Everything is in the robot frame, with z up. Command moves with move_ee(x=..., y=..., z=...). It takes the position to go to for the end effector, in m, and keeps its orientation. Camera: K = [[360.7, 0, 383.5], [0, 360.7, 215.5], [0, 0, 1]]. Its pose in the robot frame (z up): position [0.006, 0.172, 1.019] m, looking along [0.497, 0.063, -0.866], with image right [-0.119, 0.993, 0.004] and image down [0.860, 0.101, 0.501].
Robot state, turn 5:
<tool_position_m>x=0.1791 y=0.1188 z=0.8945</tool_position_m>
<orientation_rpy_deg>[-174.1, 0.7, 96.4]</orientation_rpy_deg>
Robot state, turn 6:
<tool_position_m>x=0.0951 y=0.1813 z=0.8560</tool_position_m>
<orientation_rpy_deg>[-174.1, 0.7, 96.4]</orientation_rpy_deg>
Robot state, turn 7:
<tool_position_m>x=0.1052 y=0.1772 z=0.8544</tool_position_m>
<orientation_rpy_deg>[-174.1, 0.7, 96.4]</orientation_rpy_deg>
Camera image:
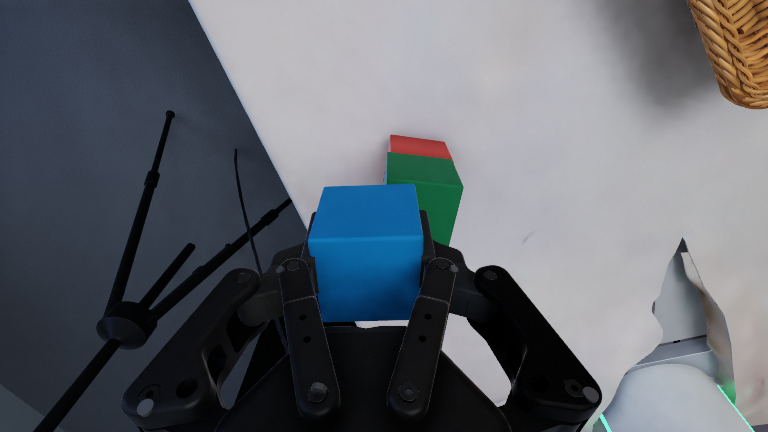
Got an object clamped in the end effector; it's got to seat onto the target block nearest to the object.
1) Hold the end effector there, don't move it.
move_ee(x=0.1052, y=0.1772, z=0.8544)
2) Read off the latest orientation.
[-174.1, 0.7, 96.4]
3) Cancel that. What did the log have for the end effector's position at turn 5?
x=0.1791 y=0.1188 z=0.8945
